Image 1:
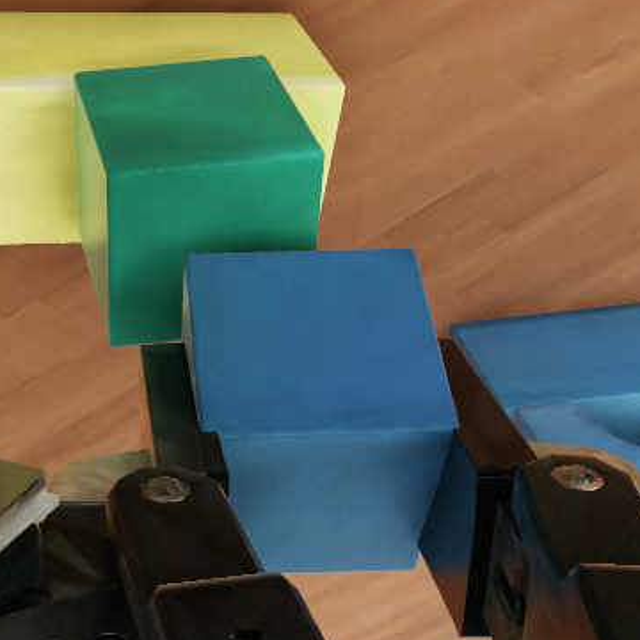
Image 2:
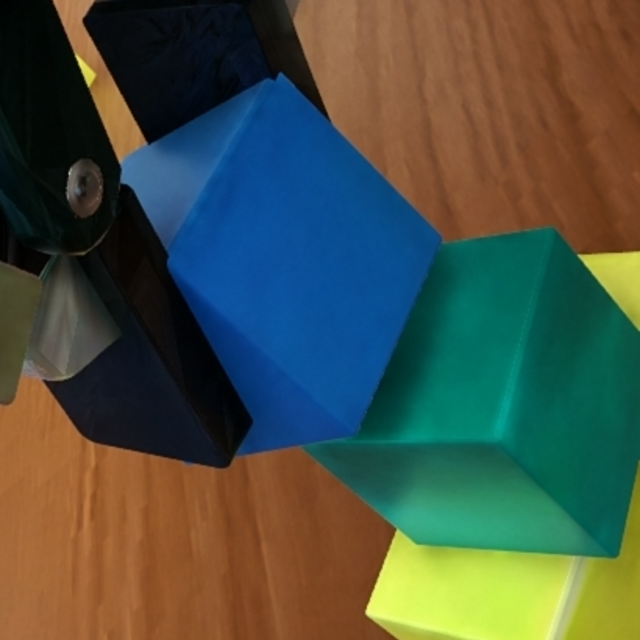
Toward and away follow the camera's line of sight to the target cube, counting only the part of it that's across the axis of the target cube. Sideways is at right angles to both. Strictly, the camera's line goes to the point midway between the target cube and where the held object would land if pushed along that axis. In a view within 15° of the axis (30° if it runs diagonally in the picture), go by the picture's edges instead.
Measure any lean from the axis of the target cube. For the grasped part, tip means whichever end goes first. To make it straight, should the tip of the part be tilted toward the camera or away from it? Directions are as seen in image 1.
The tip should be tilted 7° away from the camera.
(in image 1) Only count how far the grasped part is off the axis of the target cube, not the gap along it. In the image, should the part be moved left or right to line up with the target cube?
Left
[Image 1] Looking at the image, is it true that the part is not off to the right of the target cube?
No
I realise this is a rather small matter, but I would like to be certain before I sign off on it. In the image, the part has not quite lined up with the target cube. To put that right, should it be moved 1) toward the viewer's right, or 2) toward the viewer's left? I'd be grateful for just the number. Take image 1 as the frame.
2
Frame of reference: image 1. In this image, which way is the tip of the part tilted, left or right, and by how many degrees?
Right, 12 degrees
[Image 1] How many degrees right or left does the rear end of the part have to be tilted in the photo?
12° right.
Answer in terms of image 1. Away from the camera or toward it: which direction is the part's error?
Away from the camera.
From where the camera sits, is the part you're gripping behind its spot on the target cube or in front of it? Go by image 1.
Behind
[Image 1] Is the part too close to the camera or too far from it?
Too far
